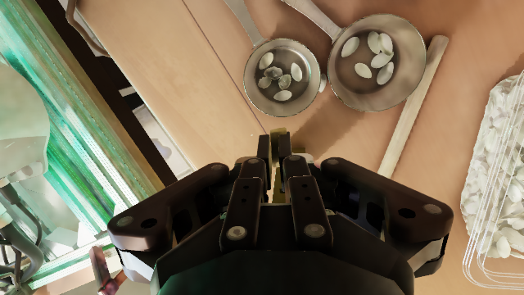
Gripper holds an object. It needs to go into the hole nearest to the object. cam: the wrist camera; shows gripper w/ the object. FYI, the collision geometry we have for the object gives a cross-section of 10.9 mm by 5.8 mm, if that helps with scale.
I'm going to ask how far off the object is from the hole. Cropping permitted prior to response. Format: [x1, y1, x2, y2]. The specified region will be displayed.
[220, 110, 320, 210]
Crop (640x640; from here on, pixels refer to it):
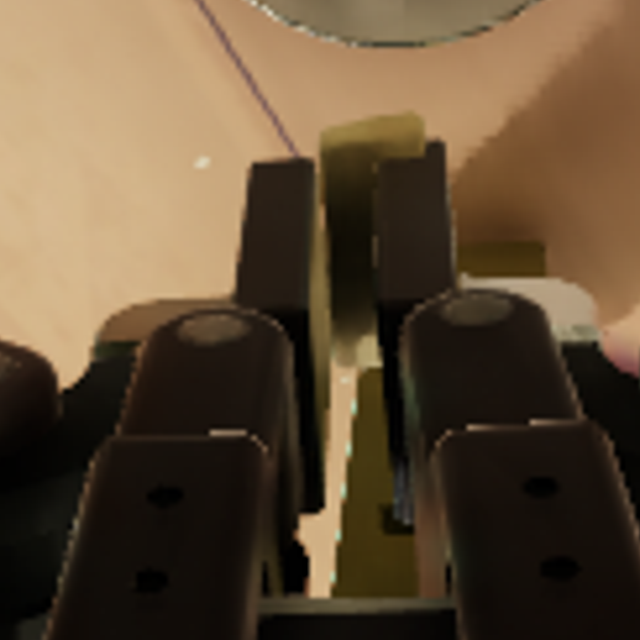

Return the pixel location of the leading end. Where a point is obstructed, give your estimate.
(378, 365)

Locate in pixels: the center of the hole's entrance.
(434, 519)

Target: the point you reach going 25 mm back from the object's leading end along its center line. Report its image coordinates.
(370, 141)

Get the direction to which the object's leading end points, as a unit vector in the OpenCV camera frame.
[0.06, 0.91, 0.41]

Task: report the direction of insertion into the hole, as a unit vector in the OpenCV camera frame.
[0.09, 0.94, 0.34]

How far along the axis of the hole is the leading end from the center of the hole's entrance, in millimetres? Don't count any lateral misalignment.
18.6 mm

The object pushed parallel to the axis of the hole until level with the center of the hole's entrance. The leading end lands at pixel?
(390, 522)

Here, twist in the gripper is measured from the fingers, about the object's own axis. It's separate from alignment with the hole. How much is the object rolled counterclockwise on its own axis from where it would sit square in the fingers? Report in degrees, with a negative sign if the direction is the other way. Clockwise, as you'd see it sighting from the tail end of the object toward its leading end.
-1

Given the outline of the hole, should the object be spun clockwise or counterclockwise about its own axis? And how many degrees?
Clockwise, 2°

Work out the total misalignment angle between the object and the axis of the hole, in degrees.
5°
